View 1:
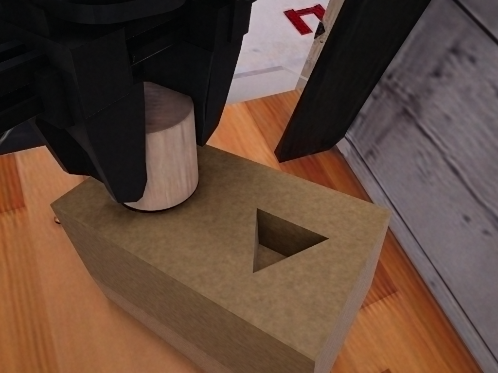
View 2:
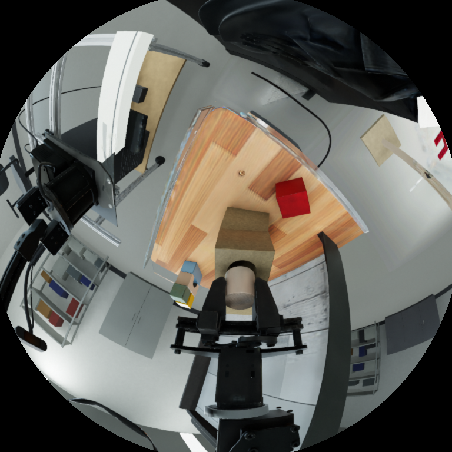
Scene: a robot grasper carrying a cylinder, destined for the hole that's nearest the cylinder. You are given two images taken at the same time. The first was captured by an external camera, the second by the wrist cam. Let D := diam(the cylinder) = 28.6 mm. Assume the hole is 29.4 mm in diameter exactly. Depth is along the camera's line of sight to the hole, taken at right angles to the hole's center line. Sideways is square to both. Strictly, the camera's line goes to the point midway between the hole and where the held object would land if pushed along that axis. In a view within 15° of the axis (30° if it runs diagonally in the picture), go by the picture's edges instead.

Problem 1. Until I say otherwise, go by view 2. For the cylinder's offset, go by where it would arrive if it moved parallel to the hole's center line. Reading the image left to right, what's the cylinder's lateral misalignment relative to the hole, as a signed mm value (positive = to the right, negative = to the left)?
-2 mm
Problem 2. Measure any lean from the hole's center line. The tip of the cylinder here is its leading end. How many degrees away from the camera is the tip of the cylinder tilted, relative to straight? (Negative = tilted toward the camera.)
-6°
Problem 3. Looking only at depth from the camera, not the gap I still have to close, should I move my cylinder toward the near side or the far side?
Toward the near side.
